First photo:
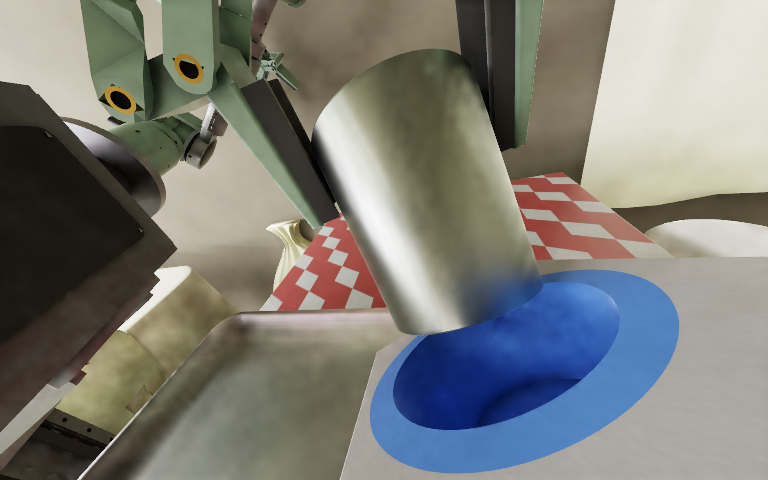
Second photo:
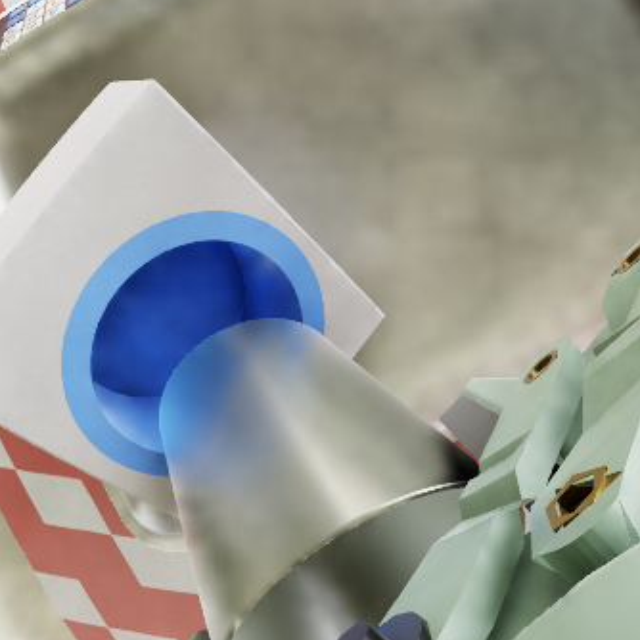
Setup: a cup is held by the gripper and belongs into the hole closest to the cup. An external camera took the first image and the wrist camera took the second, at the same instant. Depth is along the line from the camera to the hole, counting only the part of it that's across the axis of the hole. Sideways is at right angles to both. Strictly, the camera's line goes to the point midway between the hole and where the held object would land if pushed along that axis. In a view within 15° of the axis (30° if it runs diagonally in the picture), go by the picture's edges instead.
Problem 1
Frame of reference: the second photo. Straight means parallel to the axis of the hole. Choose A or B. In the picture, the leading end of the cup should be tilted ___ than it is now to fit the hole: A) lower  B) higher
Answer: A
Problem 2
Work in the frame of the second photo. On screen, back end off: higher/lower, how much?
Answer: Lower, 10°
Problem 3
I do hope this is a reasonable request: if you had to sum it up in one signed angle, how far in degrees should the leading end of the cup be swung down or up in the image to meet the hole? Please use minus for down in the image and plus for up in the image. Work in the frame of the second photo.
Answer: -10°
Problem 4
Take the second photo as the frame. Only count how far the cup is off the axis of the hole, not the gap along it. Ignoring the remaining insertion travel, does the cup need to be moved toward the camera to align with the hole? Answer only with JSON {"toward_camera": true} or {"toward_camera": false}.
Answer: {"toward_camera": true}
